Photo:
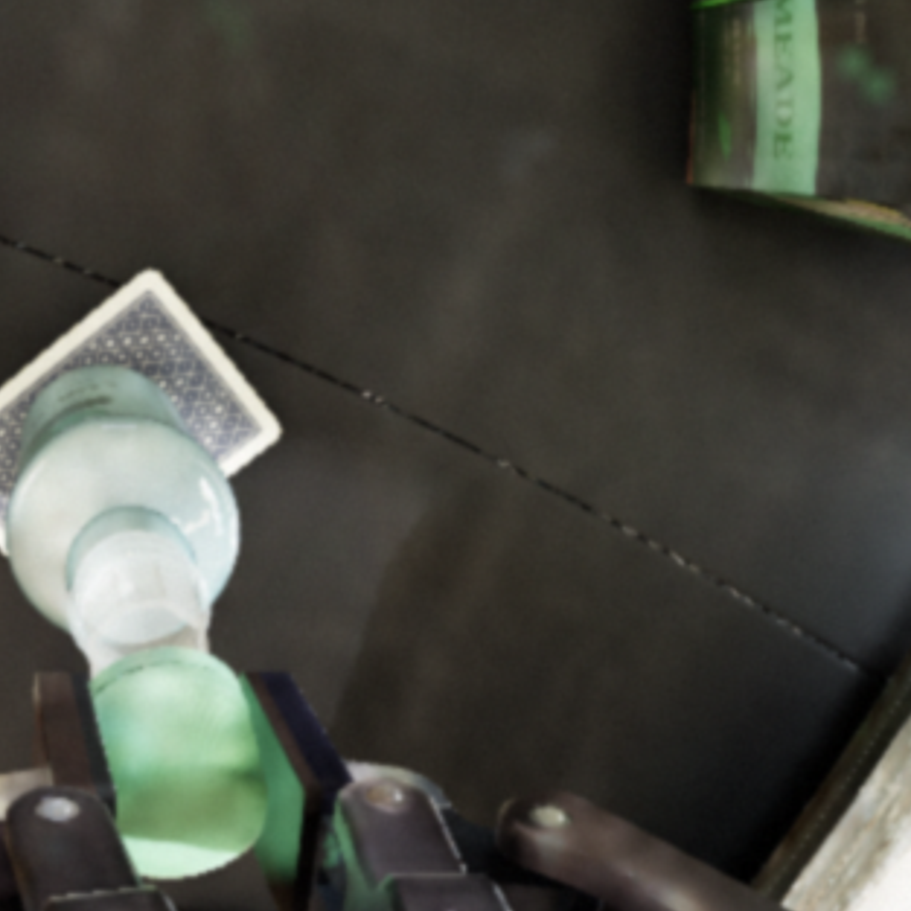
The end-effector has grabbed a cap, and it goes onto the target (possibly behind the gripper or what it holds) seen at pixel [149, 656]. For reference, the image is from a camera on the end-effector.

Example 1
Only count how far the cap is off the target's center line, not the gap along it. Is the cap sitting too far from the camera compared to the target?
Yes
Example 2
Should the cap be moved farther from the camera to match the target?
No
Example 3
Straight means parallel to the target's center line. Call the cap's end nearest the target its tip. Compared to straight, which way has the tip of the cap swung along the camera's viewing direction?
Toward the camera
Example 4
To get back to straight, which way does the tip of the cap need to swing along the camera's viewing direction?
Away from the camera
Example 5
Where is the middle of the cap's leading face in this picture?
[159, 708]
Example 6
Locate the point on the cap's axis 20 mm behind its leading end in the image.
[179, 810]
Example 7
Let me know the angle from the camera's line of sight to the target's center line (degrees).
24 degrees
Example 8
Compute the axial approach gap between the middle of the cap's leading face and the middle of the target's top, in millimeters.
15 mm
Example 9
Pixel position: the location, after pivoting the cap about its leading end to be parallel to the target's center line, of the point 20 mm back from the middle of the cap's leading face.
[172, 773]
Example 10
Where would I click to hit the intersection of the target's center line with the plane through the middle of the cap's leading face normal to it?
[157, 697]
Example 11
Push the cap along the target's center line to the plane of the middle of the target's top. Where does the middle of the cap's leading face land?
[151, 667]
